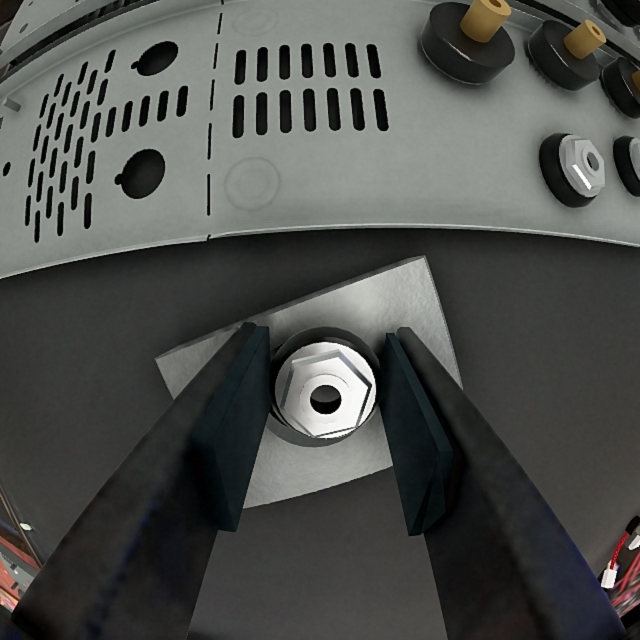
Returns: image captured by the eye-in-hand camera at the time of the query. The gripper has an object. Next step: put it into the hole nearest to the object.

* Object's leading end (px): (325, 381)
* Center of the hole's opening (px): (312, 395)
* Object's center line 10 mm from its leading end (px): (325, 393)
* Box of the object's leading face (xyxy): [269, 326, 380, 432]
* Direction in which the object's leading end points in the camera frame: [0.00, -0.07, 1.00]
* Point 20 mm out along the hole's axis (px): (312, 429)
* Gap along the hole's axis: 2 mm
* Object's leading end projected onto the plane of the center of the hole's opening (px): (324, 379)

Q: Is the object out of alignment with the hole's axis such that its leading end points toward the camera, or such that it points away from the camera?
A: Away

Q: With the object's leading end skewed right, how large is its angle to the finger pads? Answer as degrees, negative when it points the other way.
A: -0.7

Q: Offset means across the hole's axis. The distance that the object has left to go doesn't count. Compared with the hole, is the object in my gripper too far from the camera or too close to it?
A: It's too close to the camera.

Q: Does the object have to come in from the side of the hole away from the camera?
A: No
